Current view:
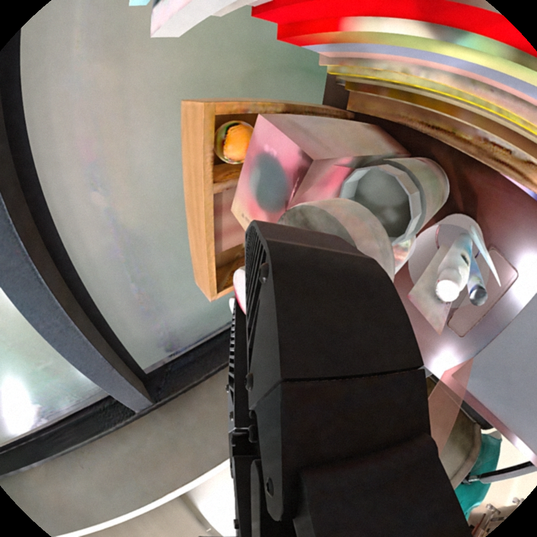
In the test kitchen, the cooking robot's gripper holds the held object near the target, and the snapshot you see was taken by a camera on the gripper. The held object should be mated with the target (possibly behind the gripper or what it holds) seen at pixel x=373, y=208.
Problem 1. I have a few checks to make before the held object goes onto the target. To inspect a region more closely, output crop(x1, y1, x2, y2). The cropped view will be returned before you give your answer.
crop(240, 130, 520, 410)
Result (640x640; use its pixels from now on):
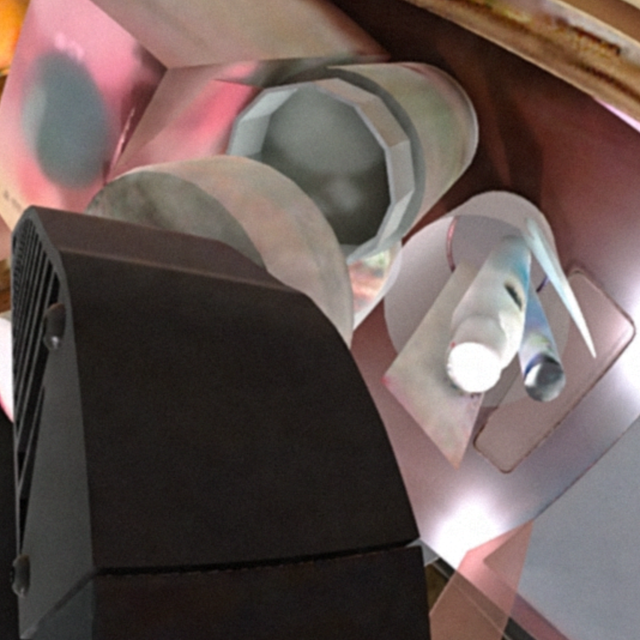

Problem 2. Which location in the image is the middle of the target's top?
(304,179)

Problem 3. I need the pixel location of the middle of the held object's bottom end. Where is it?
(229,295)

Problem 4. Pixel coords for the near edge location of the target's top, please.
(379,132)

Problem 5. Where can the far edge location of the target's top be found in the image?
(240,219)

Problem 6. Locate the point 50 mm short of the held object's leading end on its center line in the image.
(39,367)

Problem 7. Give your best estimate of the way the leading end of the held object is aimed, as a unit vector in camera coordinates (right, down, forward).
[0.81, -0.26, 0.53]

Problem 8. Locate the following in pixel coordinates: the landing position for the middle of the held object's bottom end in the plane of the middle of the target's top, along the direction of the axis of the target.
(319,234)

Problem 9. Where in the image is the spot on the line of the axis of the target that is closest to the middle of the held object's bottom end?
(208,225)

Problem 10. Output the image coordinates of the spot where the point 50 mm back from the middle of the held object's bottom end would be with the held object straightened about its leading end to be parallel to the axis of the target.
(56,405)

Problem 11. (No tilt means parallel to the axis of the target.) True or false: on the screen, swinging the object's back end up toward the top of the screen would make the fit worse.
True

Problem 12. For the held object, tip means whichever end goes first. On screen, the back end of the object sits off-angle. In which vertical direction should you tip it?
Down
